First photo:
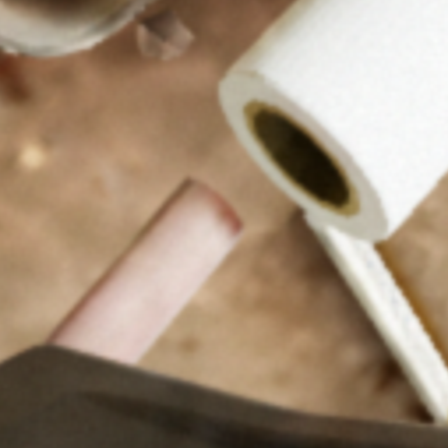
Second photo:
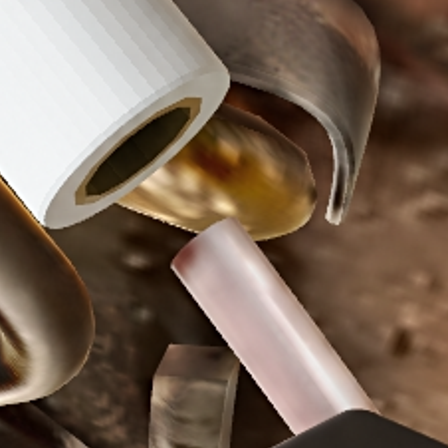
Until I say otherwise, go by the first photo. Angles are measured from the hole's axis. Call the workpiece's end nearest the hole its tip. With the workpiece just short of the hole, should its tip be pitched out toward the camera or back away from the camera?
Out toward the camera
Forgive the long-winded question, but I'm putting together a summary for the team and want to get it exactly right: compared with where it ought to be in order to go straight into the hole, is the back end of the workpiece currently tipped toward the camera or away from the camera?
Toward
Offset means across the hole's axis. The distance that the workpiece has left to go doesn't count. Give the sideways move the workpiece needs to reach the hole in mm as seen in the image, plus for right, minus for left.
+3 mm
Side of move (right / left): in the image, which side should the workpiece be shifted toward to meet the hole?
Right
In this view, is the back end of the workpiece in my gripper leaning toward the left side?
No
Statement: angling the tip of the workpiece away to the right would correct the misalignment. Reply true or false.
true
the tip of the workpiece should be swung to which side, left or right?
right
